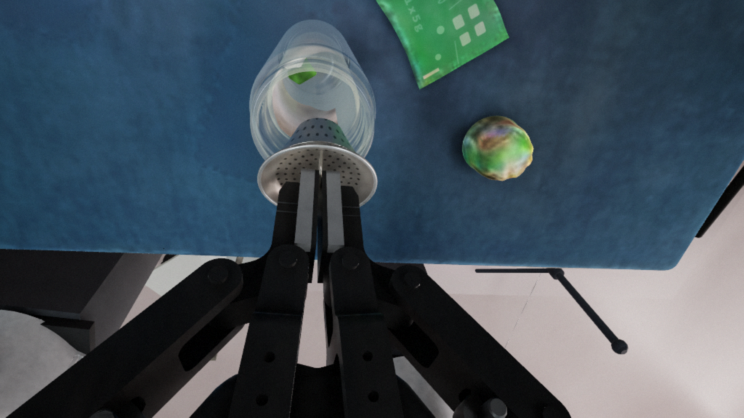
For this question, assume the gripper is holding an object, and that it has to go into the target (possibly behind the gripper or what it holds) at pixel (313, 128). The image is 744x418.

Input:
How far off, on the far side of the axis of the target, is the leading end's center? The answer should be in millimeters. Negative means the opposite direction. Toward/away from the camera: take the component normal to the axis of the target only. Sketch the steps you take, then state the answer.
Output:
Leading end at [319, 135], target at [313, 128]
Gap along the axis ≈ 8.2 mm
Pushed straight in, it lands at [319, 129]
Its miss has a component of 0.6 px away from the camera
Scale that way ≈ 2.17 px/mm
Offset = 0.6 / 2.17 = 0.3 mm
So: 0.3
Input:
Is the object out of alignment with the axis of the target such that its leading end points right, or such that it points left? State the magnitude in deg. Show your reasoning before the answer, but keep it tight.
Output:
Leading end at [319, 135]
10 mm back along its center line: [319, 152]
If it were straight, that would be at [319, 143]
The difference has a component of 0.7 px left
At about 2.45 px/mm, that's 0.7 / 2.45 = 0.3 mm
Its back end leans asin(0.3 / 10) = 2° that way, so its leading end points right
So: right, 2°
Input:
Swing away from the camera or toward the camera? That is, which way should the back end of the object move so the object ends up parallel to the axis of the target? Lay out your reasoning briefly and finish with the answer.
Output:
If it were straight, the object would be seen about 19° from end-on
It's seen about 46° from end-on
Its back end leans 46 - 19 = 27° away from the camera, so its leading end points toward the camera
So: toward
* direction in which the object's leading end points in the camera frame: [-0.06, -0.84, 0.54]
